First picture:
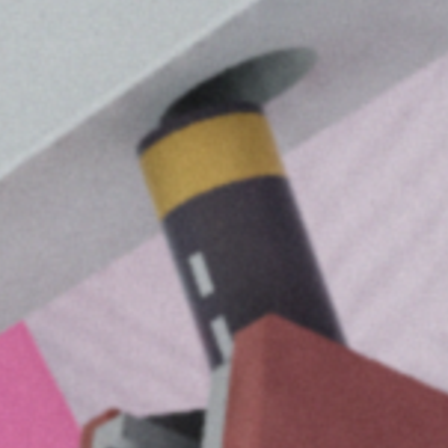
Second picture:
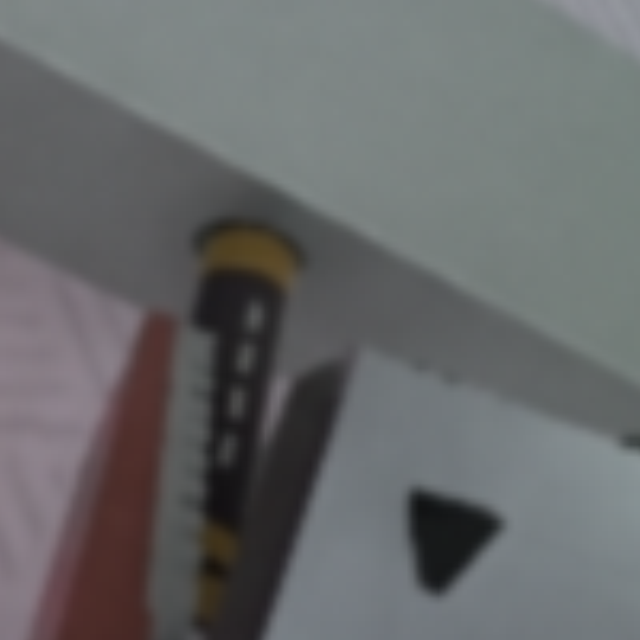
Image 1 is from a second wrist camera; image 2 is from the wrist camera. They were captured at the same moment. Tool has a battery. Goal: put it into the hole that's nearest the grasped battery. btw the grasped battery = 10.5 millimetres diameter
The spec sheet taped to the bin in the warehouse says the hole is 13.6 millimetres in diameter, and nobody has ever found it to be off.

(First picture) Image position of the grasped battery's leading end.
(199, 128)
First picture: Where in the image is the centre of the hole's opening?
(238, 91)
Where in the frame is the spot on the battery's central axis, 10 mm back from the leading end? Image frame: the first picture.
(241, 249)
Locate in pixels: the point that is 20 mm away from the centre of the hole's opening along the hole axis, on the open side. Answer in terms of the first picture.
(346, 321)
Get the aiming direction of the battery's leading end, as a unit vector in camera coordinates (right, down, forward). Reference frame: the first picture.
[-0.33, -0.93, 0.16]
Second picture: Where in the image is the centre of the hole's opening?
(248, 251)
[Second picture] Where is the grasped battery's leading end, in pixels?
(252, 248)
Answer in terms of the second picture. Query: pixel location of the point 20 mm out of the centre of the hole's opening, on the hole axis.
(212, 416)
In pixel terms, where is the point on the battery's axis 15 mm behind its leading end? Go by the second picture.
(227, 365)
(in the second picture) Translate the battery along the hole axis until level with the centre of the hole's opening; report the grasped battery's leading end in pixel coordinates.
(256, 231)
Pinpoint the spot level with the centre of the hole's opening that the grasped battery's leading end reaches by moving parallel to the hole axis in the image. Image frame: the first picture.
(187, 103)
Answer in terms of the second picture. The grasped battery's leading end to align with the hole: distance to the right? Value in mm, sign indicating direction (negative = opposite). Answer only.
0
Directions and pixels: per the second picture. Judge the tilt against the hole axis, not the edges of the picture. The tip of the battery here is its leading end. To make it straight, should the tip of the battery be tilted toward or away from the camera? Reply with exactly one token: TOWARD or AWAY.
TOWARD
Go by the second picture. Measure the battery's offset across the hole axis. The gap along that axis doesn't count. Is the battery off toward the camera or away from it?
toward
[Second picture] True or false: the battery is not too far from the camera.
True
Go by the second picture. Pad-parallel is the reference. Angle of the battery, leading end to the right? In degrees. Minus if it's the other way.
-1
